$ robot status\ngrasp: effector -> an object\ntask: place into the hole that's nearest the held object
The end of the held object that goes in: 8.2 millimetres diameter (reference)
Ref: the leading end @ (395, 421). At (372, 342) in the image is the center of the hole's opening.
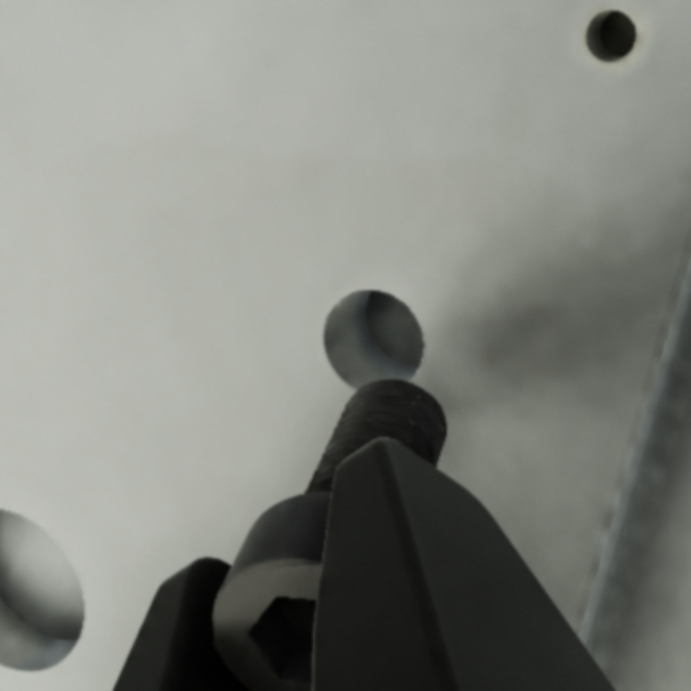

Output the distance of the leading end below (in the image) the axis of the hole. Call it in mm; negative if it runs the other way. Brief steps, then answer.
Leading end at (395, 421), hole at (372, 342)
Gap along the axis ≈ 7.3 mm
Pushed straight in, it lands at (427, 397)
Its miss has a component of 48.1 px toward the bottom of the picture
Scale that way ≈ 11.44 px/mm
Offset = 48.1 / 11.44 = 4.2 mm
Answer: 4.2
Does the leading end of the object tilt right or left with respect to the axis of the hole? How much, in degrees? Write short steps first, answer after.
Leading end at (395, 421)
20 mm back along its center line: (336, 569)
If it were straight, that would be at (288, 505)
The difference has a component of 44.1 px right
At about 13.65 px/mm, that's 44.1 / 13.65 = 3.2 mm
Its rear end leans asin(3.2 / 20) = 9° that way, so its leading end points left
Answer: 9° left
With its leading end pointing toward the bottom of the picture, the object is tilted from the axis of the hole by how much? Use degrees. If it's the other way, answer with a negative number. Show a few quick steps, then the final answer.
Leading end at (395, 421)
20 mm back along its center line: (336, 569)
If it were straight, that would be at (288, 505)
The difference has a component of 59.9 px toward the bottom of the picture
At about 13.7 px/mm, that's 59.9 / 13.7 = 4.4 mm
Its rear end leans asin(4.4 / 20) = 13° that way, so its leading end points toward the top of the picture
Answer: -13
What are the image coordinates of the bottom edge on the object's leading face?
(397, 466)
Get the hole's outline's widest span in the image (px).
105
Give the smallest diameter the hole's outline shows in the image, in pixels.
94
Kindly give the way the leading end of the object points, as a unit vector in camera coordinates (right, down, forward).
[0.25, -0.47, 0.84]
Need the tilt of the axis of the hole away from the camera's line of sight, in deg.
26
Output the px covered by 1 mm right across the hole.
11.1
